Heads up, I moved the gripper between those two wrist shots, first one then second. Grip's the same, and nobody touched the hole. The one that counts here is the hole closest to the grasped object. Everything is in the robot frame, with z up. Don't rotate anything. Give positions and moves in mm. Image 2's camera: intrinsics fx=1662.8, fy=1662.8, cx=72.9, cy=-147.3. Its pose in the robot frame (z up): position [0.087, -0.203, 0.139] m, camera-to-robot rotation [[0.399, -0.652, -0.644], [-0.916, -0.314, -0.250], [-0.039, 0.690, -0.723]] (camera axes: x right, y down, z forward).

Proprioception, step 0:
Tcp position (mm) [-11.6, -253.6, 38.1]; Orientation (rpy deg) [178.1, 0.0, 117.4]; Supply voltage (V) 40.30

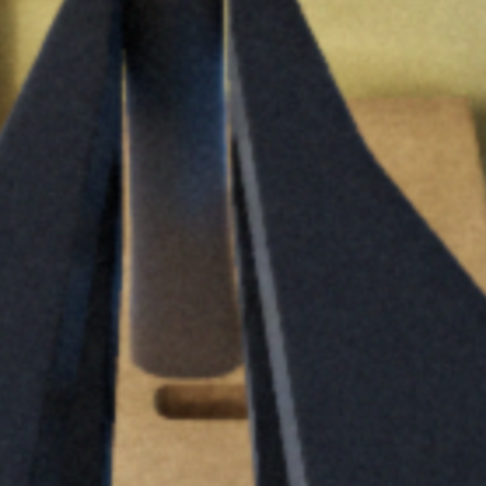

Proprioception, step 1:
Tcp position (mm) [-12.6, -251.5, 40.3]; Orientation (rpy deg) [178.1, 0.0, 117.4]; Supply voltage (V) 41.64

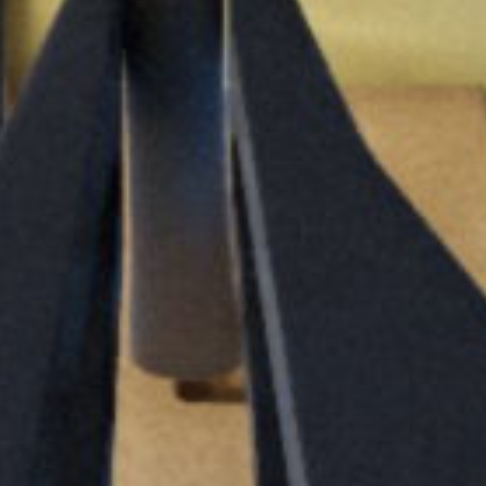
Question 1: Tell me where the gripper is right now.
[-12.6, -251.5, 40.3]
